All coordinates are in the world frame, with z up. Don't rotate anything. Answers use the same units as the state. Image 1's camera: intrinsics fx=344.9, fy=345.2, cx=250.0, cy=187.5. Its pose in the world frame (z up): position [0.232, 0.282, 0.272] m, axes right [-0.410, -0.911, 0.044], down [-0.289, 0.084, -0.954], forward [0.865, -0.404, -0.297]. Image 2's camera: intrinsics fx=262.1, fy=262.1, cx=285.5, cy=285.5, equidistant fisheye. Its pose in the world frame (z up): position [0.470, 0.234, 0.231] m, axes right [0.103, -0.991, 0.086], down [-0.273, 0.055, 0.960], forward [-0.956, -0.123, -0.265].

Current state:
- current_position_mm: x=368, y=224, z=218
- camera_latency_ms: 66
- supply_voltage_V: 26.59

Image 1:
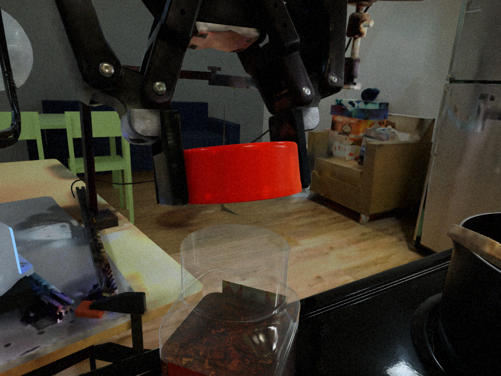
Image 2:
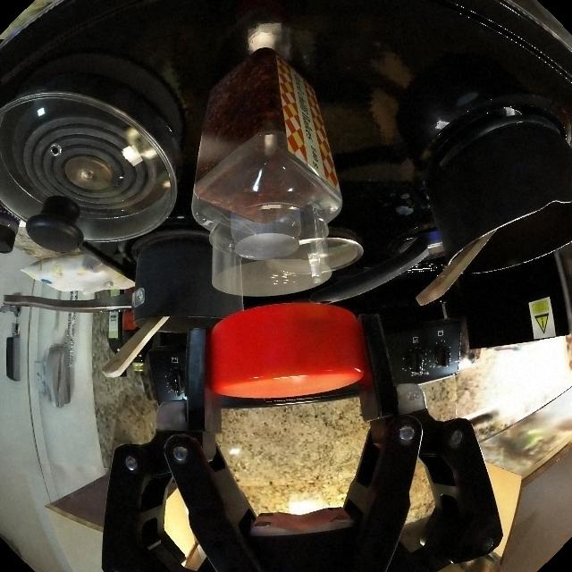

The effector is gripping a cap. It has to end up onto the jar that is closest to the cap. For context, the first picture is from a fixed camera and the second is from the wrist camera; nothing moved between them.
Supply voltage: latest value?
26.59 V

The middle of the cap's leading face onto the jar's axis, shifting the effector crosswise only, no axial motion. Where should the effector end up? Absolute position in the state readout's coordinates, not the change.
x=364, y=227, z=218
